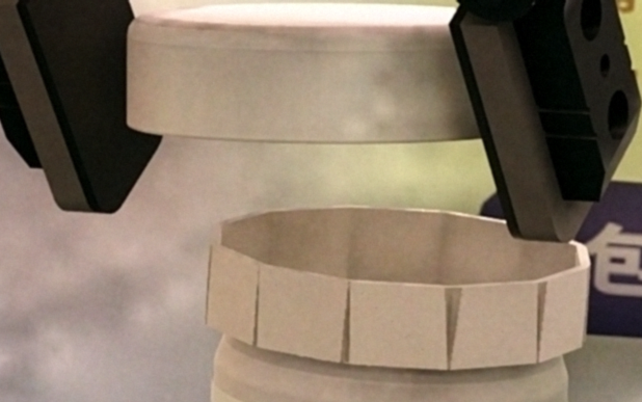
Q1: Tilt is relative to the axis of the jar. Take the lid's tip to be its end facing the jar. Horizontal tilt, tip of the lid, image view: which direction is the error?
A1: Right
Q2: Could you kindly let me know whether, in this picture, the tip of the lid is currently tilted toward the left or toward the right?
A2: The tip is tilted toward the right.
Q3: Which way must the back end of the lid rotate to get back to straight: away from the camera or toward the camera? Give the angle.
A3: Toward the camera, 6°
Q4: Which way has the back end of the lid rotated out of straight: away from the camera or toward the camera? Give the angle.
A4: Away from the camera, 6°
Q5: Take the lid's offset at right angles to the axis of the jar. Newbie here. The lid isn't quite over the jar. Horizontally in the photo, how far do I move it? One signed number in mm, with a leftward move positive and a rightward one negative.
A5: -10.3 mm
